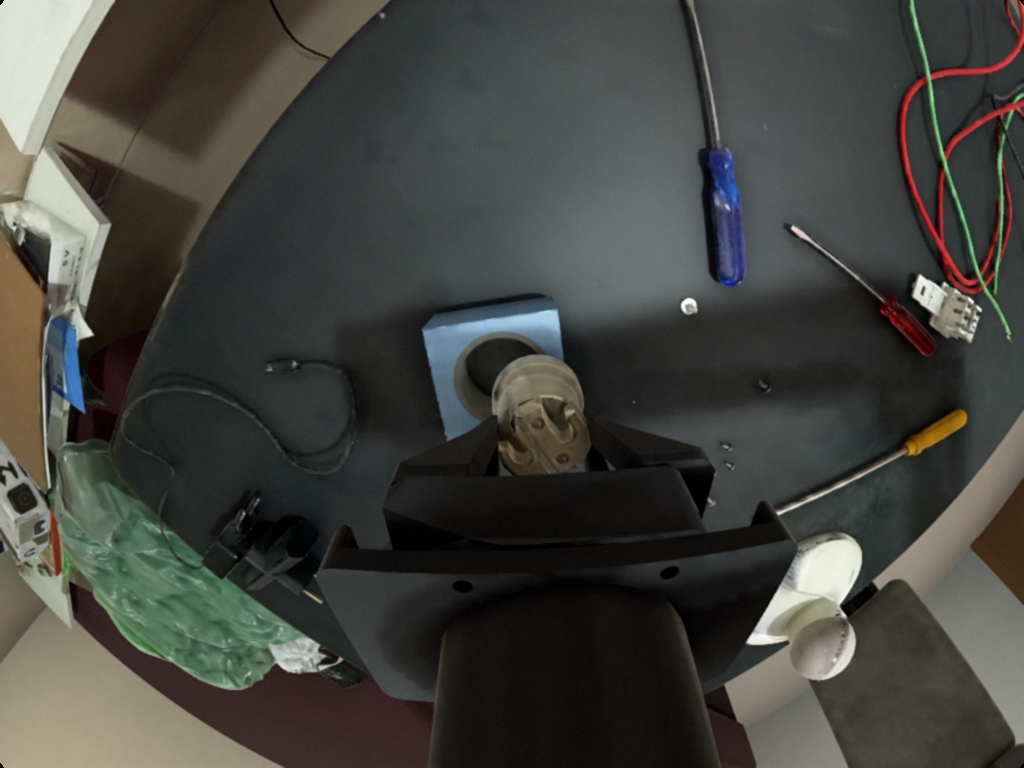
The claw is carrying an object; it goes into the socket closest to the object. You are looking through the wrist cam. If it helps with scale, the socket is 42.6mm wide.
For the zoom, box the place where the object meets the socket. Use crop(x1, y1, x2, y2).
crop(440, 240, 670, 470)
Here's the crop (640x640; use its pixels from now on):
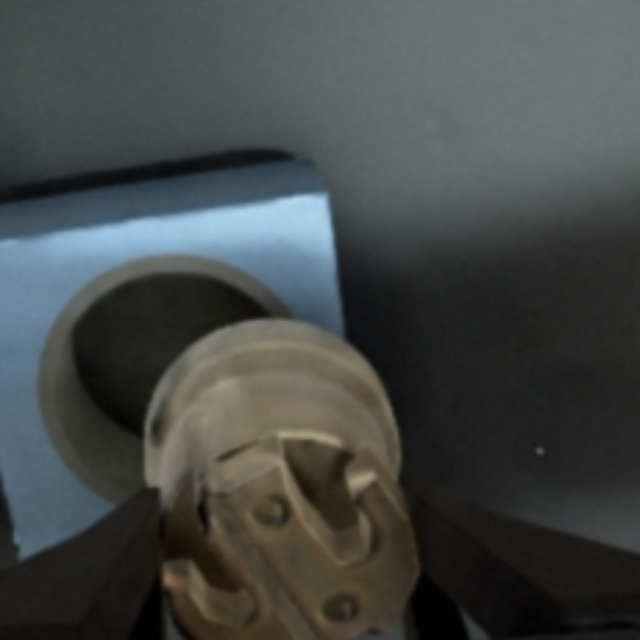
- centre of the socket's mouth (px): [176, 392]
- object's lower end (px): [269, 434]
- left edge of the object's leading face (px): [143, 436]
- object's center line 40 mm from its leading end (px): [285, 562]
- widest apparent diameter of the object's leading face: 246 px
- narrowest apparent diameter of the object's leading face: 225 px
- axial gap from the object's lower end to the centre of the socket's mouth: 10.1 mm
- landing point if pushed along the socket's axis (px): [266, 412]
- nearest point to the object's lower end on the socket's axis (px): [174, 414]
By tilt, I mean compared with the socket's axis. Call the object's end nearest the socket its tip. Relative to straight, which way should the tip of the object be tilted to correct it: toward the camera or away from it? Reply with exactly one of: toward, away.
away
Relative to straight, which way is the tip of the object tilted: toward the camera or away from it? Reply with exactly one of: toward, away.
toward
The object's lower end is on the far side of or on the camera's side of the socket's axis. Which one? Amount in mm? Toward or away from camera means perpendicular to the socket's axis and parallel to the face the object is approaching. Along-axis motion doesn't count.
far side, 3.8 mm
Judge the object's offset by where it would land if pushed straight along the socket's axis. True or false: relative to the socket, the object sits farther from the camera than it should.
True
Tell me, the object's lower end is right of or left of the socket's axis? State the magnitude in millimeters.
right, 15.4 mm
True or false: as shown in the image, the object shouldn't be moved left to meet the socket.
False
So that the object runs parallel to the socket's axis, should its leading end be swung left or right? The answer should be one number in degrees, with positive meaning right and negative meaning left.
1
